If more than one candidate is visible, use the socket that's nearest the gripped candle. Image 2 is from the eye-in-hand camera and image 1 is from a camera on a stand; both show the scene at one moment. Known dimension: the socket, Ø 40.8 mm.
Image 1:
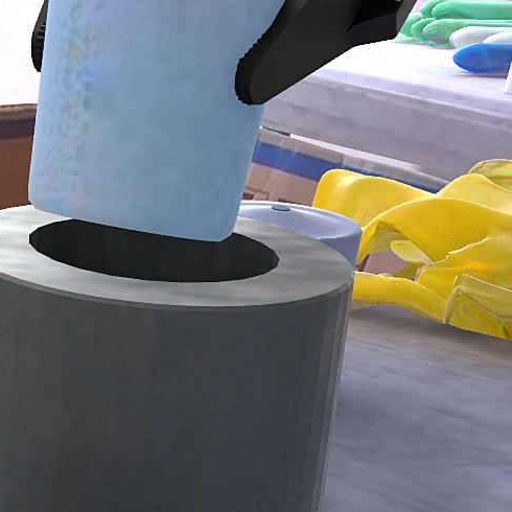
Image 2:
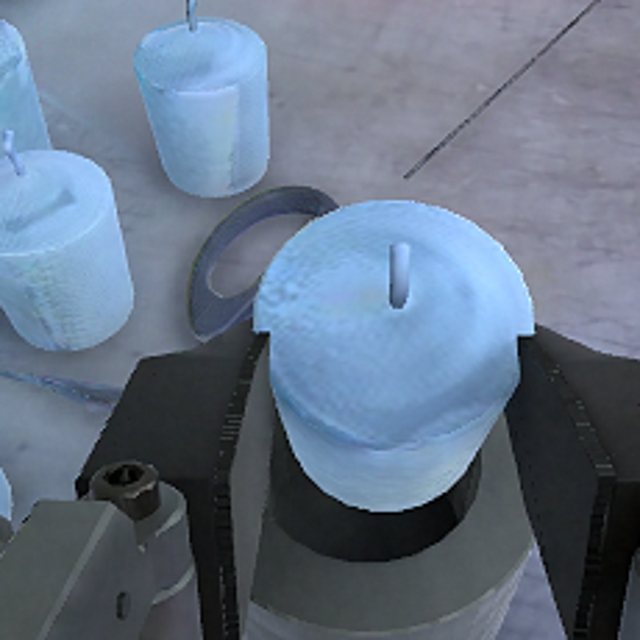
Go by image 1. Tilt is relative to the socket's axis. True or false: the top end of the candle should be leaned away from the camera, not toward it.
False

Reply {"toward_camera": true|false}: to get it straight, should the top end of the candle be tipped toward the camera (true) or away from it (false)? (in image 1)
{"toward_camera": true}

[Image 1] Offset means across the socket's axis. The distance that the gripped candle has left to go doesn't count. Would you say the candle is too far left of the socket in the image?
Yes

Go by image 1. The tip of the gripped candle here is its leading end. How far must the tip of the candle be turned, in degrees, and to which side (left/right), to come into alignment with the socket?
5 degrees, right

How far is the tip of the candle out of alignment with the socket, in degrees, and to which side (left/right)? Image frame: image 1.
5 degrees, left

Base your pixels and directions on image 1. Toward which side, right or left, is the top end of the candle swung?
right

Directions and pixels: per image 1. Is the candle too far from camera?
No

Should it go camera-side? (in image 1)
No.

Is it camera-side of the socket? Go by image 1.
Yes.
